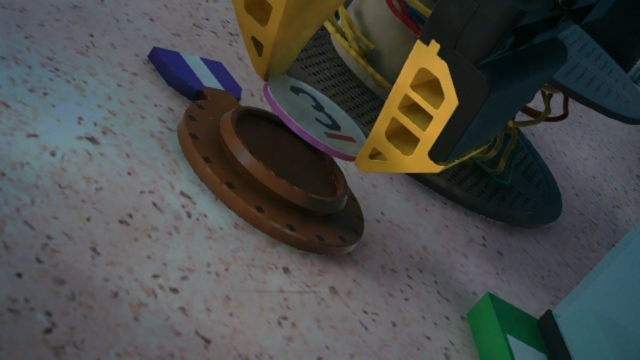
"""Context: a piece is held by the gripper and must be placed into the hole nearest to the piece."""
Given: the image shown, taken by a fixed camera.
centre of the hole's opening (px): [290, 152]
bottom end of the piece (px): [313, 121]
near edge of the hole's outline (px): [275, 173]
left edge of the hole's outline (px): [238, 113]
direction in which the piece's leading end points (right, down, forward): [-0.57, 0.73, 0.36]
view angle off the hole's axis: 68°

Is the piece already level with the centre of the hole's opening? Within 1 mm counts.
no
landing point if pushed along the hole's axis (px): [291, 150]

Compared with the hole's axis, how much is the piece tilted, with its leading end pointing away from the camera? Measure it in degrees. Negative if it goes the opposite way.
-1
